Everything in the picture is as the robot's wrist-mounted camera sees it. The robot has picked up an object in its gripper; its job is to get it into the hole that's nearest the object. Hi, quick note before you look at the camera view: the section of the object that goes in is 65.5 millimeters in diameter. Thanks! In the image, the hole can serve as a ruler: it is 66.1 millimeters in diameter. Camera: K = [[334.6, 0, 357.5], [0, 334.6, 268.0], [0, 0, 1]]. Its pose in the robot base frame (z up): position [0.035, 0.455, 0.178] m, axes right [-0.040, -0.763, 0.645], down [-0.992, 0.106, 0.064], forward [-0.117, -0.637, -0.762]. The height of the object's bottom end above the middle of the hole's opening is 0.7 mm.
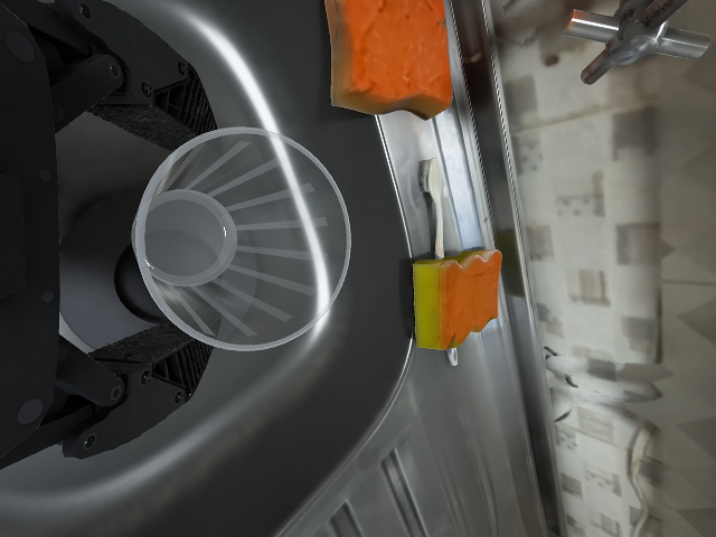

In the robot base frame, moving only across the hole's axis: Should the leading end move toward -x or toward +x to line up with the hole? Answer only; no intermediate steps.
-x
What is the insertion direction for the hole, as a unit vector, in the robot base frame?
[0.00, 0.00, -1.00]
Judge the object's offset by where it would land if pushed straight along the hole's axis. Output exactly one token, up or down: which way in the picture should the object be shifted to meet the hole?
down
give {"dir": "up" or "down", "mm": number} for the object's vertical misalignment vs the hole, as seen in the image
{"dir": "up", "mm": 26.6}
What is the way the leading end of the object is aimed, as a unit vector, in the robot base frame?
[0.02, 0.01, -1.00]
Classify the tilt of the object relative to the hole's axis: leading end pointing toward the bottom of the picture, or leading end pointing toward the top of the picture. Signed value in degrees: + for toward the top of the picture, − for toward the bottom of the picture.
1
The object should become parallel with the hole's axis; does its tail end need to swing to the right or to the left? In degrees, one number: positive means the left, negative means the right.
0
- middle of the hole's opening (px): [172, 277]
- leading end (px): [184, 238]
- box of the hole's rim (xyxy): [113, 228, 222, 324]
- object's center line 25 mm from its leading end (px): [194, 238]
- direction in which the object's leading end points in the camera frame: [-0.65, -0.08, 0.76]
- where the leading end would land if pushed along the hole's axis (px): [184, 238]
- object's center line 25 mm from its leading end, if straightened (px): [194, 238]
